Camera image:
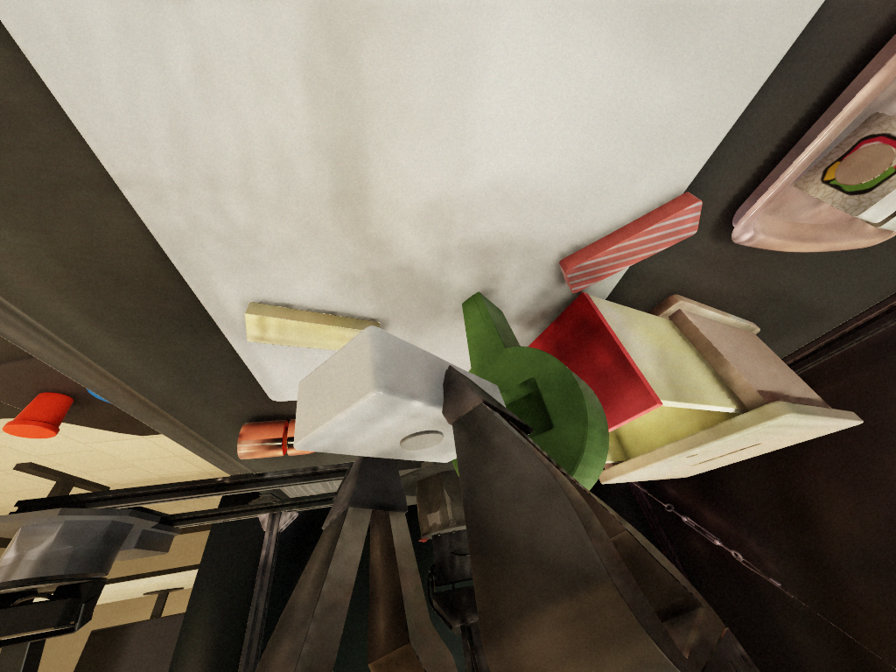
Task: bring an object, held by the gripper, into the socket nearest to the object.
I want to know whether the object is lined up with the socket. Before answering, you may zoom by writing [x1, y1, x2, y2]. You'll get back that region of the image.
[310, 240, 700, 630]
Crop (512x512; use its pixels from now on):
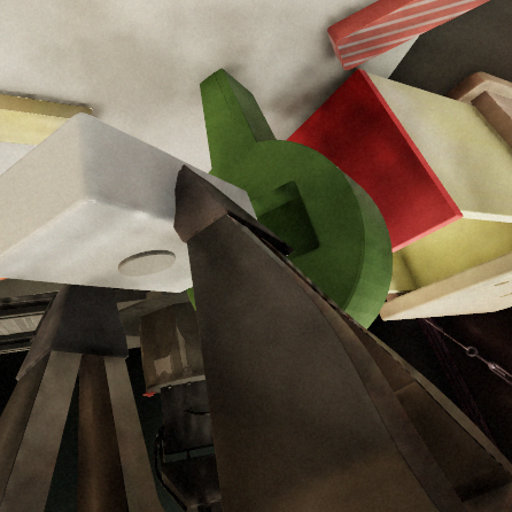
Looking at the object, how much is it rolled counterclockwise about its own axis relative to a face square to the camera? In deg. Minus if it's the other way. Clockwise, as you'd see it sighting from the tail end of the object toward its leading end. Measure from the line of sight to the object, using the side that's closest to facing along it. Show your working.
Across its leading end, its midline runs from [205, 214] to [223, 273]
Square to the camera, that would run from [220, 211] to [206, 274]
So it's rolled about 35° counterclockwise
Answer: +35
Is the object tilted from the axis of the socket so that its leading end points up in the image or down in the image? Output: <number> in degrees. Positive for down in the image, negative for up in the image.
-2
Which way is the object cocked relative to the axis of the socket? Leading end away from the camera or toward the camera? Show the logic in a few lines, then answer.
If it were straight, the object would be seen about 38° from end-on
It's seen about 33° from end-on
Its tail end leans 38 - 33 = 5° toward the camera, so its leading end points away from the camera
Answer: away
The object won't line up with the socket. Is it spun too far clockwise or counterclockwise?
It's spun 3° too far counterclockwise.
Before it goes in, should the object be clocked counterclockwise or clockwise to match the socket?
clockwise
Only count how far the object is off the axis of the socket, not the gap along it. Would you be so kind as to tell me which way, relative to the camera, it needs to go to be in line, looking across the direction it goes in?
Toward the camera
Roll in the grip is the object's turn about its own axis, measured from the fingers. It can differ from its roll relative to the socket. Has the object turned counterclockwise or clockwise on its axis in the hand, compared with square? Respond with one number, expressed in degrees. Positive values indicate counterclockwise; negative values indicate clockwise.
-10
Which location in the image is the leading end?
[213, 242]
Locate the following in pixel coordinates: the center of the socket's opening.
[256, 234]
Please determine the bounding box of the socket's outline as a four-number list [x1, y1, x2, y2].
[205, 179, 321, 288]
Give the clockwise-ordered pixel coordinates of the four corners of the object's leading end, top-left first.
[166, 235], [247, 190], [271, 250], [179, 293]
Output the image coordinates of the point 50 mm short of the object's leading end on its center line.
[113, 216]
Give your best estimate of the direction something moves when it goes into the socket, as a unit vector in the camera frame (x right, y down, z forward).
[0.65, 0.39, 0.65]
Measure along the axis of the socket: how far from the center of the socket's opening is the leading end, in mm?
14.8 mm
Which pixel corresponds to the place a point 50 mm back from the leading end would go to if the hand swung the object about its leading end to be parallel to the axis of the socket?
[105, 206]
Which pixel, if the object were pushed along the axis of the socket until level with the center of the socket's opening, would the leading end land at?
[236, 249]
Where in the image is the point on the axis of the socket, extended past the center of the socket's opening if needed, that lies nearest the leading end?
[234, 225]
